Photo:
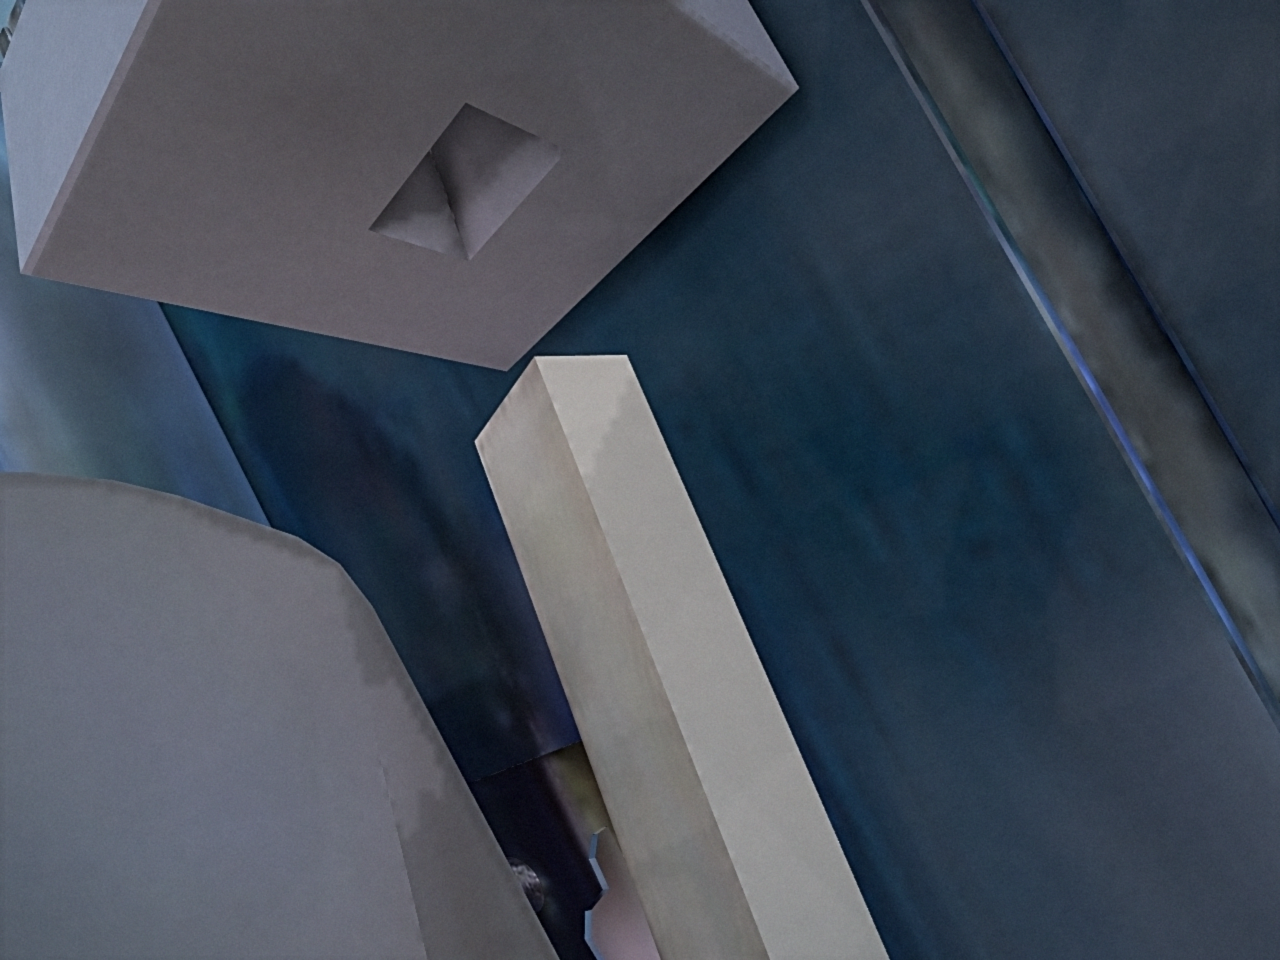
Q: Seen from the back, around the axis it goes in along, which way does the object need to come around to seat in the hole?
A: Clockwise
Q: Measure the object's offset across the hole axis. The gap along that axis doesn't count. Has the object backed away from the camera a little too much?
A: Yes
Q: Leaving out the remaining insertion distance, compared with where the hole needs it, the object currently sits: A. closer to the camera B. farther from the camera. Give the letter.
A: B
